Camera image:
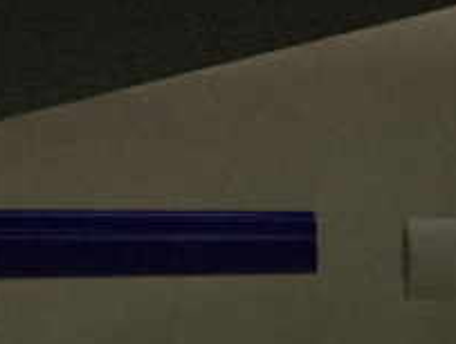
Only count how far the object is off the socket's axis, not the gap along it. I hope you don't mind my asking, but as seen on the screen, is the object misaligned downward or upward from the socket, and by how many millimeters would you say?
Upward, 1.7 mm
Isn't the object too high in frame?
Yes
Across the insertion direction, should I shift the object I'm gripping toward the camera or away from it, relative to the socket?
I should shift it away from the camera.
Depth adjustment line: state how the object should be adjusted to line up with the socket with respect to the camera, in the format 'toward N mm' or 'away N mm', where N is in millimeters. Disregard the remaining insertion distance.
away 3.0 mm
